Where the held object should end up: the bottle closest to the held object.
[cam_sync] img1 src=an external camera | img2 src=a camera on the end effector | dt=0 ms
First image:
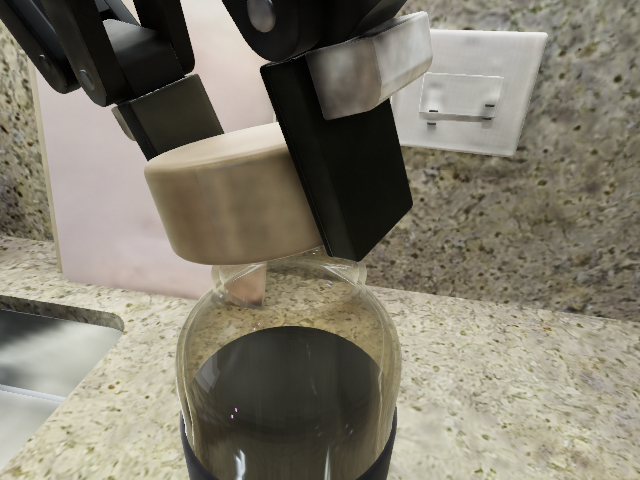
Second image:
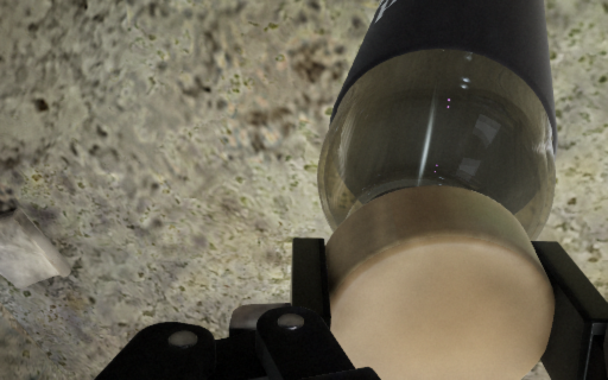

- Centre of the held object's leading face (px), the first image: (276, 221)
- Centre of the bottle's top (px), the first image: (290, 265)
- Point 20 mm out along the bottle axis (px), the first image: (290, 196)
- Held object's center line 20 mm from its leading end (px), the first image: (255, 140)
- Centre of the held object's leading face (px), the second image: (423, 272)
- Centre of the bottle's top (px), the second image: (420, 246)
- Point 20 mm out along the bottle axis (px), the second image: (412, 299)
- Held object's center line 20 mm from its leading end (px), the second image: (437, 330)
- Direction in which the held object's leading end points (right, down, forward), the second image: [-0.01, -0.51, 0.86]
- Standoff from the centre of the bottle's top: 13.8 mm
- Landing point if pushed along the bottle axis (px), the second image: (428, 237)
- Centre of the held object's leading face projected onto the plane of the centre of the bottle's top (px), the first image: (277, 268)
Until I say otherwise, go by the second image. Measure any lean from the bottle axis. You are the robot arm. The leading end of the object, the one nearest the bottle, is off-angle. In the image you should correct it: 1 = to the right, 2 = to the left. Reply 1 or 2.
1
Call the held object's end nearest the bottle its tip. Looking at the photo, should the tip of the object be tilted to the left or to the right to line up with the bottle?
To the right.
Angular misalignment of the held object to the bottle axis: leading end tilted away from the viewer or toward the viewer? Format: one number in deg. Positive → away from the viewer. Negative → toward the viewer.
4.1
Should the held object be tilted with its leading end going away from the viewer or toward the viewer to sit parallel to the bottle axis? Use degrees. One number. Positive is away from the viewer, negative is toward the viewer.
-4.1
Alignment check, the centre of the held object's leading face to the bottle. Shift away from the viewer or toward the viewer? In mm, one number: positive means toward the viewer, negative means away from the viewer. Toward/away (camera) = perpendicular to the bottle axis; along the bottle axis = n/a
-3.3
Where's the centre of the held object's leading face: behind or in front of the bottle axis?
In front
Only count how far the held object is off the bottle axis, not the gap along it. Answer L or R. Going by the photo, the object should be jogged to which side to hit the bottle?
L
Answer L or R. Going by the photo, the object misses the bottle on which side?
R
